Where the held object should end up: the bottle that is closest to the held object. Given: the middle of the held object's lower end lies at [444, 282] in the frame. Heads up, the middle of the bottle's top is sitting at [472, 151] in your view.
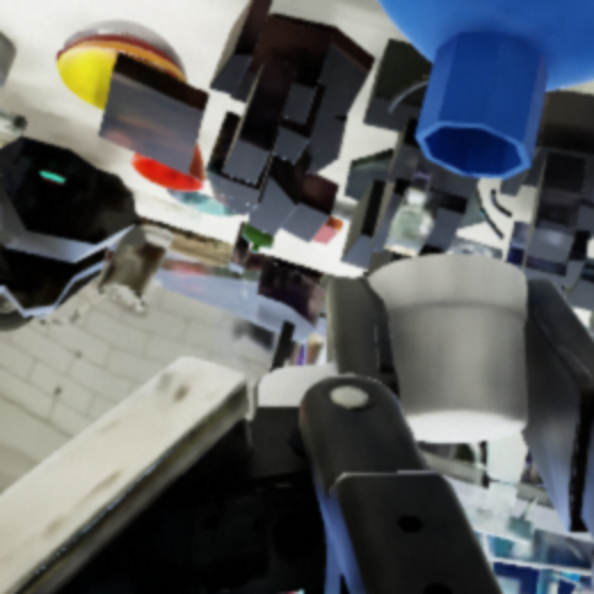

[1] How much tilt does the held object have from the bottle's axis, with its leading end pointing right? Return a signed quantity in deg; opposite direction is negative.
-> -15
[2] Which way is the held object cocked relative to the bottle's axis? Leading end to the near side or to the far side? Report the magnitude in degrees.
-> 1 degree to the far side
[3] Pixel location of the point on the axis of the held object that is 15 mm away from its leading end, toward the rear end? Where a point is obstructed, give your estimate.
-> [451, 375]
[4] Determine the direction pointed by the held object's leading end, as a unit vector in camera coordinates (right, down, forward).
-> [0.03, -0.85, 0.52]
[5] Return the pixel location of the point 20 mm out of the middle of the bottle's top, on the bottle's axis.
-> [449, 256]
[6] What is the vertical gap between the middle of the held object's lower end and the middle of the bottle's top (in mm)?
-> 24.5
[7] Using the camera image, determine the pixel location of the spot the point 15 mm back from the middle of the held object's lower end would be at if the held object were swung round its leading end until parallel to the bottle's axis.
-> [425, 372]
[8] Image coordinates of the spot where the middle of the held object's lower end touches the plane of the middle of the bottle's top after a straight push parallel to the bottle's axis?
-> [473, 151]
